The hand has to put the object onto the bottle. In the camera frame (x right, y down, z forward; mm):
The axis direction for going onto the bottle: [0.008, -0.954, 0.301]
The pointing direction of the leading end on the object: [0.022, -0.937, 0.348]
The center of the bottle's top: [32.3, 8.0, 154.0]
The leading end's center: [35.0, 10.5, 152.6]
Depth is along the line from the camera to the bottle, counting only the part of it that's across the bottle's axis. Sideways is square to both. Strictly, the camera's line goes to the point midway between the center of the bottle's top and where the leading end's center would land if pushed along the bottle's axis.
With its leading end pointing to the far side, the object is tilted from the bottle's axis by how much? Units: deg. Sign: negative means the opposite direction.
3
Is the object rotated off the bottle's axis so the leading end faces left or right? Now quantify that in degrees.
0°
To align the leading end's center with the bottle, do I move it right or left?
left
